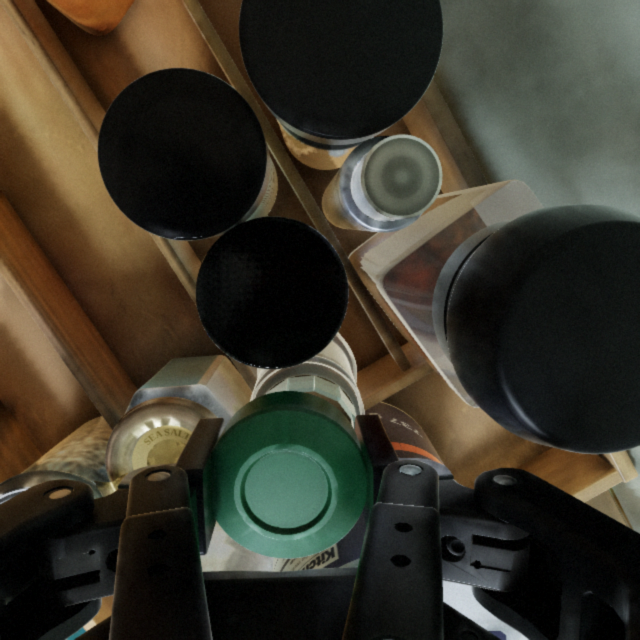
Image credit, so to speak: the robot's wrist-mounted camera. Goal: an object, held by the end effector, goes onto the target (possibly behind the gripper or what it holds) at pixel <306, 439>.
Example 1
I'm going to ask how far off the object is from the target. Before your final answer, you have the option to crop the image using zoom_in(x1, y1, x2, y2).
zoom_in(160, 290, 390, 520)
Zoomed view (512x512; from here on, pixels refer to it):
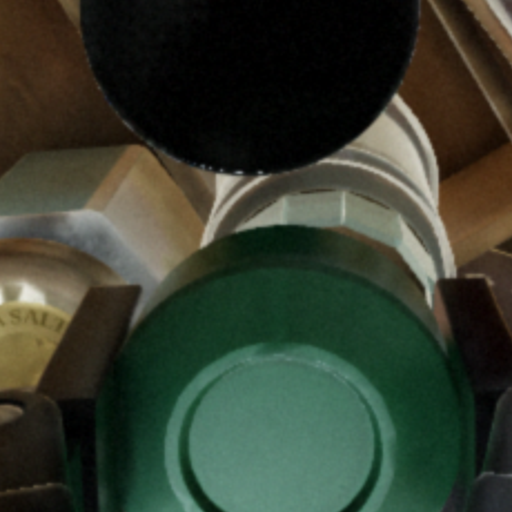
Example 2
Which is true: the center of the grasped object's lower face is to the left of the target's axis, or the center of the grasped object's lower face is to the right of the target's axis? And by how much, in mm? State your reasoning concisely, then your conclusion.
Leading end at [287, 377], target at [325, 332]
Gap along the axis ≈ 20.9 mm
Pushed straight on, it lands at [291, 313]
Its miss has a component of 34.1 px to the left
Scale that way ≈ 7.03 px/mm
Offset = 34.1 / 7.03 = 4.9 mm
Final answer: Left, 4.9 mm
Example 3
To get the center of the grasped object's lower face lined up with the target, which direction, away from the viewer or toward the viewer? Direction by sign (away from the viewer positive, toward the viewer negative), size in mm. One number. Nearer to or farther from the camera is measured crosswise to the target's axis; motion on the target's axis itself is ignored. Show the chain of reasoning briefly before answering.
Leading end at [287, 377], target at [325, 332]
Gap along the axis ≈ 20.9 mm
Pushed straight on, it lands at [291, 313]
Its miss has a component of 18.7 px toward the viewer
Scale that way ≈ 6.66 px/mm
Offset = 18.7 / 6.66 = 2.8 mm
Final answer: 2.8
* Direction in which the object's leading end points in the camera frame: [-0.02, -0.18, 0.98]
